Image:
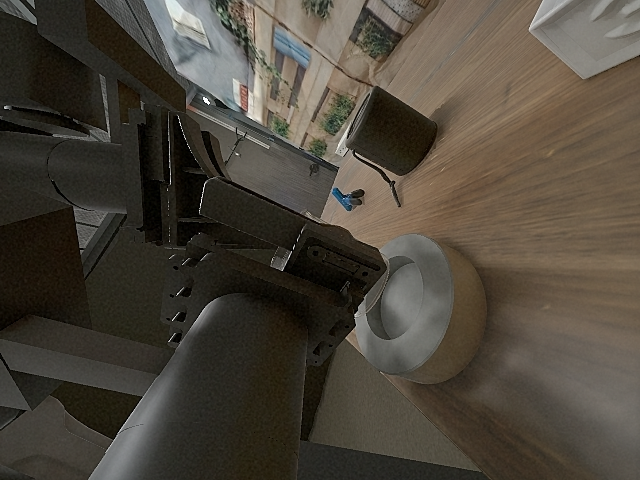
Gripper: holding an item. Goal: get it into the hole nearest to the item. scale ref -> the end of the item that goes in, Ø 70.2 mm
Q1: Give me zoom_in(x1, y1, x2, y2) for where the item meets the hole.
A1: zoom_in(310, 230, 450, 370)
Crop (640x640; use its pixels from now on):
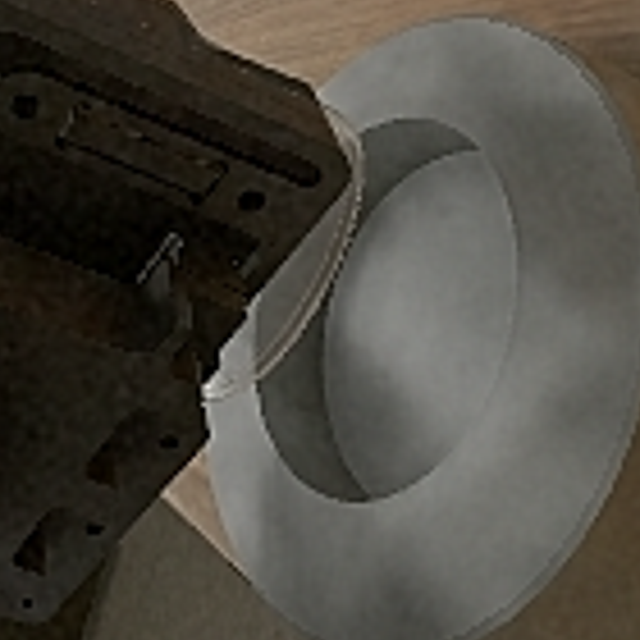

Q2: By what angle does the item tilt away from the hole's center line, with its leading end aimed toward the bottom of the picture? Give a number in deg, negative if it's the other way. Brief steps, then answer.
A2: Leading end at (275, 257)
10 mm back along its center line: (236, 235)
If it were straight, that would be at (236, 242)
The difference has a component of 6.4 px toward the top of the picture
At about 4.55 px/mm, that's 6.4 / 4.55 = 1.4 mm
Its back end leans asin(1.4 / 10) = 8° that way, so its leading end points toward the bottom of the picture
Final answer: +8

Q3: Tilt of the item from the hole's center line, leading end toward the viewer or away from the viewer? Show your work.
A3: If it were straight, the item would be seen about 60° from end-on
It's seen about 70° from end-on
Its back end leans 70 - 60 = 10° away from the viewer, so its leading end points toward the viewer
Final answer: toward

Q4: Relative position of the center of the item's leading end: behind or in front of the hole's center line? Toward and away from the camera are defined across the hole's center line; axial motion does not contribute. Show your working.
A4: Leading end at (275, 257), hole at (361, 294)
Gap along the axis ≈ 7.4 mm
Pushed straight in, it lands at (303, 267)
Its miss has a component of 63.8 px away from the viewer
Scale that way ≈ 2.84 px/mm
Offset = 63.8 / 2.84 = 22.5 mm
Final answer: behind
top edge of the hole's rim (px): (417, 117)
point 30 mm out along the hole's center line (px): (232, 244)
